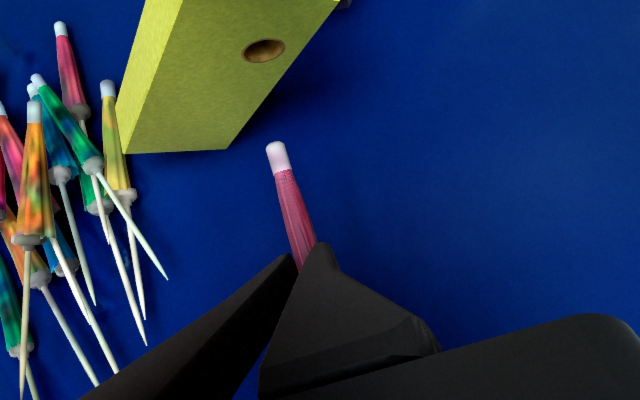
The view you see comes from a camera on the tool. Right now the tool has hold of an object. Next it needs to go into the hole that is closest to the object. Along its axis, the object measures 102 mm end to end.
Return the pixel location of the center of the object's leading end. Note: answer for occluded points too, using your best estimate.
[273, 142]
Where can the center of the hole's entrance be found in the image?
[263, 51]
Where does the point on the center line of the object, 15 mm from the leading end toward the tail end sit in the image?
[290, 196]
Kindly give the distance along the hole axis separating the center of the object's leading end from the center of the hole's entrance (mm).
24.2
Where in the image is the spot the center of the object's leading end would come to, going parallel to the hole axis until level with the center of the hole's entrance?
[254, 61]
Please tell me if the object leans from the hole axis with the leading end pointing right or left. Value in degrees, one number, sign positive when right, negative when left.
-3
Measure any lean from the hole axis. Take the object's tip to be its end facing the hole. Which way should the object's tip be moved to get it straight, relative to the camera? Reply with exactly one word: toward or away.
away
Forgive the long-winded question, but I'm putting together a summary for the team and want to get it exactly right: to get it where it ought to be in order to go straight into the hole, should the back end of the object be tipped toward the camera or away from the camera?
Toward
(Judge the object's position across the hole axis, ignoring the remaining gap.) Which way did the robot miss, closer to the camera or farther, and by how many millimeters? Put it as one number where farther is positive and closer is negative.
+4.4 mm
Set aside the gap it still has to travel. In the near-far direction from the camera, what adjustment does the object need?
Move it nearer the camera.
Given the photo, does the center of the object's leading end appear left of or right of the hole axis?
left
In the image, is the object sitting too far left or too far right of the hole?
Left
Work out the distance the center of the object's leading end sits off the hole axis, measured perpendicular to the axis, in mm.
5.4
